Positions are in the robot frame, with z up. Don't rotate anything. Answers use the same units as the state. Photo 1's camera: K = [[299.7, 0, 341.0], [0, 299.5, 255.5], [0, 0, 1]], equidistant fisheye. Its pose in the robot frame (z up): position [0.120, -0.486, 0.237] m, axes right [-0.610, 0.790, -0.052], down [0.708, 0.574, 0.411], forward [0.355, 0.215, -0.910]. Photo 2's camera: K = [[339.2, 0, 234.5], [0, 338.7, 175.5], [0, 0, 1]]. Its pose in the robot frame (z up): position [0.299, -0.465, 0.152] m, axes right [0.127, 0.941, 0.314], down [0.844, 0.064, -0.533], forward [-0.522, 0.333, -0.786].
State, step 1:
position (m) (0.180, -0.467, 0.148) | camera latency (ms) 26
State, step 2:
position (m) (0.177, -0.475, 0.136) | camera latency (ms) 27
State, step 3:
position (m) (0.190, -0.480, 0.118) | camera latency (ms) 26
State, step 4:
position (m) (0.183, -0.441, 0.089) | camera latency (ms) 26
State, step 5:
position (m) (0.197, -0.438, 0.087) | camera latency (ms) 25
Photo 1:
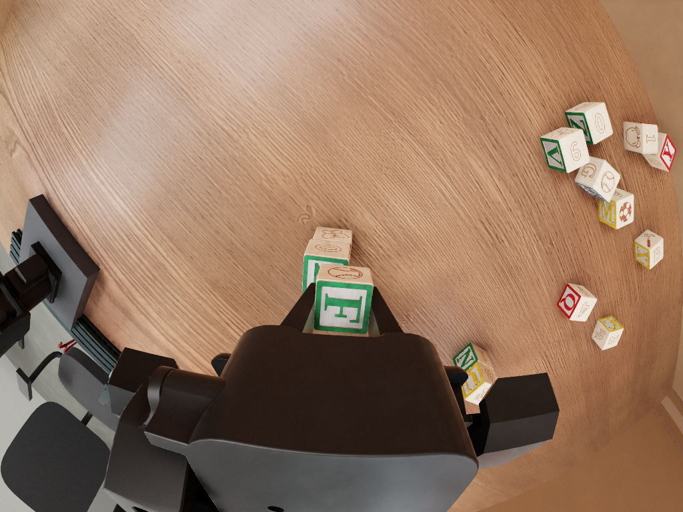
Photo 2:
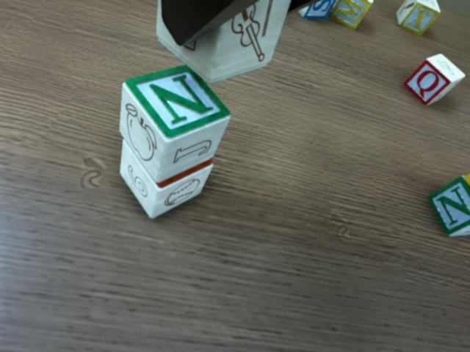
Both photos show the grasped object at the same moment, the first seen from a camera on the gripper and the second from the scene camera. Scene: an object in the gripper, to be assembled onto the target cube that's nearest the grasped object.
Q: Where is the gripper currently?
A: (0.197, -0.438, 0.087)
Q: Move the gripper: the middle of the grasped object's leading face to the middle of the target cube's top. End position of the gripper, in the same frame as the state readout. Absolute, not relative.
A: (0.206, -0.448, 0.072)
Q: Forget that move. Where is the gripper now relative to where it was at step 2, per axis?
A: (0.020, 0.037, -0.049)
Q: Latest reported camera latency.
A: 25 ms
